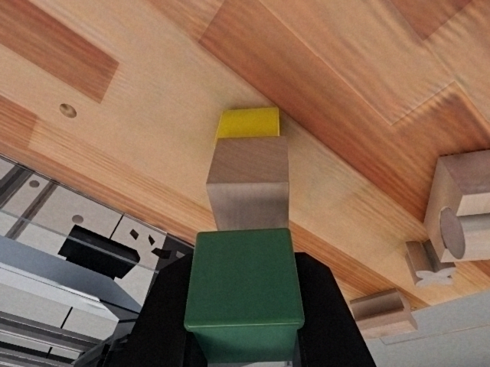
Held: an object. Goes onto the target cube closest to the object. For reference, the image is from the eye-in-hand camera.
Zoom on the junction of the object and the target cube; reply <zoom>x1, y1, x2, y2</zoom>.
<zoom>120, 100, 360, 340</zoom>
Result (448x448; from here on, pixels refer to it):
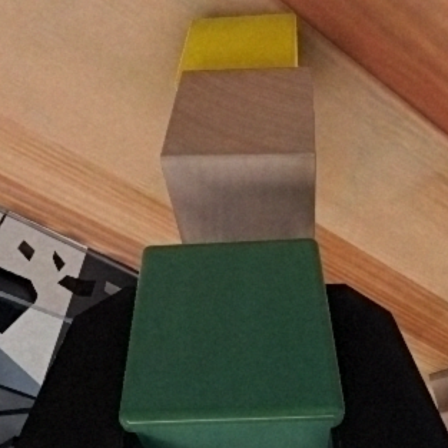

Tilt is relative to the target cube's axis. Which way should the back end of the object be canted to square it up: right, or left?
It should be canted left.

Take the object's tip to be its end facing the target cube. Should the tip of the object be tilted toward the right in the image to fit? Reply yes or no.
yes
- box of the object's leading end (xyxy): [141, 234, 318, 332]

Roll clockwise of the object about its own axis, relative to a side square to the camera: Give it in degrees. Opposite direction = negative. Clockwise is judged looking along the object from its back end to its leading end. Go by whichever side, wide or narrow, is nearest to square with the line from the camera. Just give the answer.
-3
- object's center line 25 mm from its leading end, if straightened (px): [221, 436]

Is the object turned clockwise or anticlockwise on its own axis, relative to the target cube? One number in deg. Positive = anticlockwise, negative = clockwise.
-2
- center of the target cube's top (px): [242, 208]

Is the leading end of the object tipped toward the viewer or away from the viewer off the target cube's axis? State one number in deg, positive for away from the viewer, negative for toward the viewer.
2
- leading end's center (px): [234, 288]

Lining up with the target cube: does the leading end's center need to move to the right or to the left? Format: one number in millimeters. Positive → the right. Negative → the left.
0

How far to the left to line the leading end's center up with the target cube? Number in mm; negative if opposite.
0
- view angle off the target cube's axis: 50°
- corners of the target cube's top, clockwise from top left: [157, 158], [317, 156], [315, 251], [182, 249]
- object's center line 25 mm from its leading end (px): [236, 435]
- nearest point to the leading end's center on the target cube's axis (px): [235, 288]
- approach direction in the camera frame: [0.08, -0.70, 0.71]
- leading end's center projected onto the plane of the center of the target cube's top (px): [242, 208]
